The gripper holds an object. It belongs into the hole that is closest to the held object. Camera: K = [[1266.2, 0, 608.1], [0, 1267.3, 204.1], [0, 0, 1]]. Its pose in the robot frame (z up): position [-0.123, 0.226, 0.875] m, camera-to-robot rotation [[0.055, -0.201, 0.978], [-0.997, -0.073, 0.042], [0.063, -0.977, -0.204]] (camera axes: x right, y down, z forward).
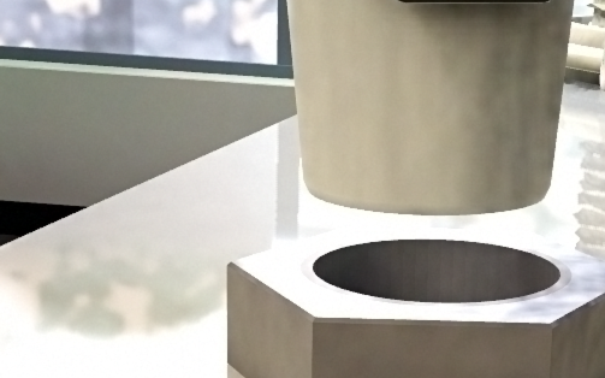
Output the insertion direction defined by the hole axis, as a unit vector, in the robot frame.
[0.00, 0.00, -1.00]
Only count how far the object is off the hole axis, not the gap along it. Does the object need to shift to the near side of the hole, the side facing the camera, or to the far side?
far
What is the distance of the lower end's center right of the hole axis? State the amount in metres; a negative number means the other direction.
-0.002
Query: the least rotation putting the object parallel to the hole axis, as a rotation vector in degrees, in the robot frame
[1, 0, 0]
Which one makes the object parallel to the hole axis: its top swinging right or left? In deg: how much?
right, 1°
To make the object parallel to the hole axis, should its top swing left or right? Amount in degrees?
right, 1°
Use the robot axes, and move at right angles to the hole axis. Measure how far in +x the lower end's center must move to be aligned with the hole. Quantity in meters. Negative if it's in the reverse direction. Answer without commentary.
+0.012
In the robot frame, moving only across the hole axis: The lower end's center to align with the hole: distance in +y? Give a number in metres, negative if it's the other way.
0.000
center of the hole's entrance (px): (438, 268)
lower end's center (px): (428, 192)
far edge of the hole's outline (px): (438, 239)
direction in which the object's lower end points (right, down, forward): [-0.05, 0.98, 0.21]
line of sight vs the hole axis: 75°
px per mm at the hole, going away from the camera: 1.6
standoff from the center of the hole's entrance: 0.015 m
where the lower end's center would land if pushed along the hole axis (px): (425, 287)
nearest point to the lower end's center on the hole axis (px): (441, 178)
